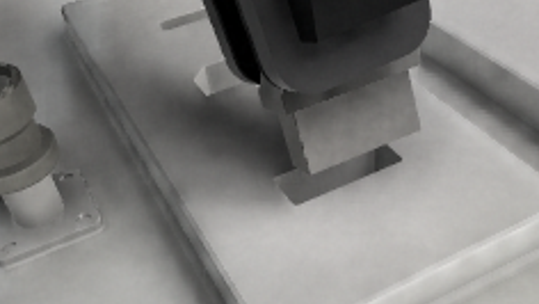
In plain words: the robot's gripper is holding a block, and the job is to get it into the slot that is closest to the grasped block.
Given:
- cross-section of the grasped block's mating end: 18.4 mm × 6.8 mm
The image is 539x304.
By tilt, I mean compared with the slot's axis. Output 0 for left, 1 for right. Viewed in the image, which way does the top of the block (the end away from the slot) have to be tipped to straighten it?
1

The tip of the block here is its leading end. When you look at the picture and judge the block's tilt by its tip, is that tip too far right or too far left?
The tip is too far right.

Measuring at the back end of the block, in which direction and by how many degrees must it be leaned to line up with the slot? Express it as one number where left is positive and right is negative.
-12°

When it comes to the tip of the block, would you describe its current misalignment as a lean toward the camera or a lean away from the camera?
Toward

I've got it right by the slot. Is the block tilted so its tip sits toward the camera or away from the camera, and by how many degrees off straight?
Tip toward the camera, 21°

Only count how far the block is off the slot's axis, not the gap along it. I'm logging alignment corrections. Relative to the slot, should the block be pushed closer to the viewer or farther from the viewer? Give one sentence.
It should be pushed farther from the viewer.

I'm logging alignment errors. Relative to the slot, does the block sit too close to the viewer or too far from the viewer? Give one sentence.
It sits too close to the viewer.

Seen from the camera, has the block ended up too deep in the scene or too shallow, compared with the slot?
Too shallow

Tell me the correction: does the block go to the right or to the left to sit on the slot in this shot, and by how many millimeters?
To the left, 3 millimeters

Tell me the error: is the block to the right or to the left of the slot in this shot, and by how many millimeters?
To the right, 3 millimeters

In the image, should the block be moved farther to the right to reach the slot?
No
